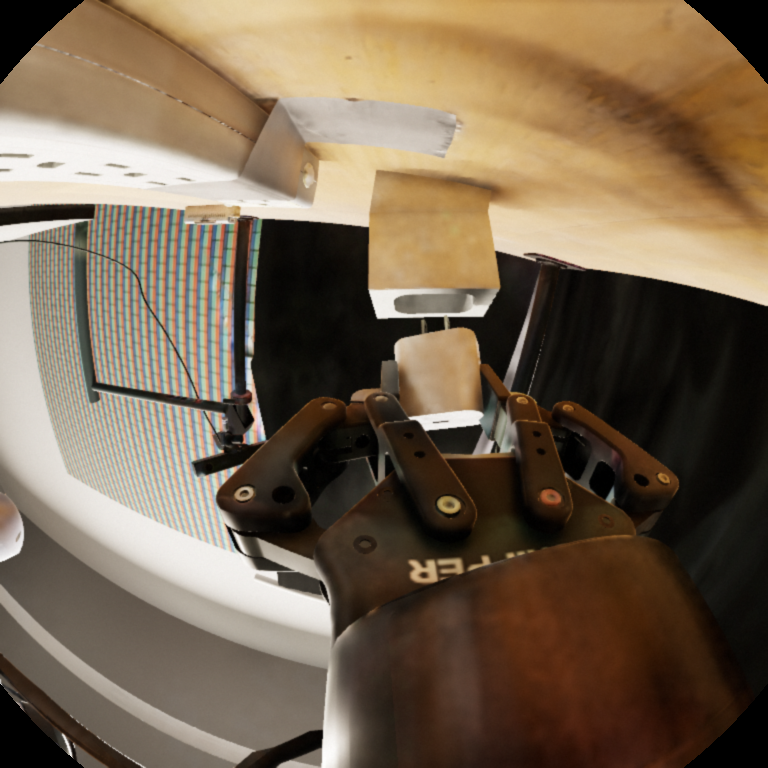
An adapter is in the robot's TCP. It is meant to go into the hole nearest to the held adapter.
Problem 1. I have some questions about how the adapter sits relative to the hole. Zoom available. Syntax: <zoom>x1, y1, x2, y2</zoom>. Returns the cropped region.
<zoom>360, 270, 570, 480</zoom>
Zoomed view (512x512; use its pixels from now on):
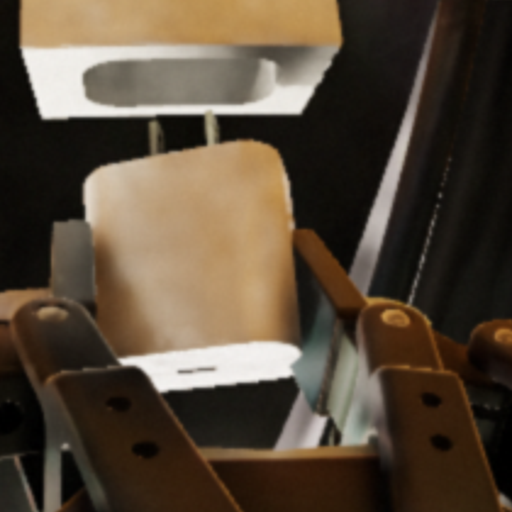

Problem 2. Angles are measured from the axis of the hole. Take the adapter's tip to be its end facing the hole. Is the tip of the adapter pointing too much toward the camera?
No

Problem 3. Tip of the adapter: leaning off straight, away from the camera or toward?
Away

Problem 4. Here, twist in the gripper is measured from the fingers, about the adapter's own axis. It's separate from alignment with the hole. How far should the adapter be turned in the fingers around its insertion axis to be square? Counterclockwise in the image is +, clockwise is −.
-25°

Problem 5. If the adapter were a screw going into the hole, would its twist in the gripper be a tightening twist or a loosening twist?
It would be a loosening twist of 25 degrees.

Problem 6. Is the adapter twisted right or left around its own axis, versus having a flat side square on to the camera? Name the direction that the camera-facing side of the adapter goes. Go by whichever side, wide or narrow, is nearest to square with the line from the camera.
left

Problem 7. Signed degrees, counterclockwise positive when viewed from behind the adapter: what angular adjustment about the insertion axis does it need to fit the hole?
-19

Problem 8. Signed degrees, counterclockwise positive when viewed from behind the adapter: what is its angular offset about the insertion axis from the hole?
+19

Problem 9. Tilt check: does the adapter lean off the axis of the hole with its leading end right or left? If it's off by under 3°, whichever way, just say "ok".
ok

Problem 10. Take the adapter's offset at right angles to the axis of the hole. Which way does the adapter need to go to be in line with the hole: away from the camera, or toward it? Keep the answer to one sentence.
It needs to go toward the camera.
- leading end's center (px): [183, 119]
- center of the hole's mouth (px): [181, 83]
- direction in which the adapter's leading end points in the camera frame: [0.01, -0.93, 0.38]
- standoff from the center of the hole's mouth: 6.0 mm
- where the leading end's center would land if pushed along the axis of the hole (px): [181, 94]
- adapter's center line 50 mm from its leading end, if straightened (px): [192, 344]
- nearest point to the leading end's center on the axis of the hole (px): [182, 109]
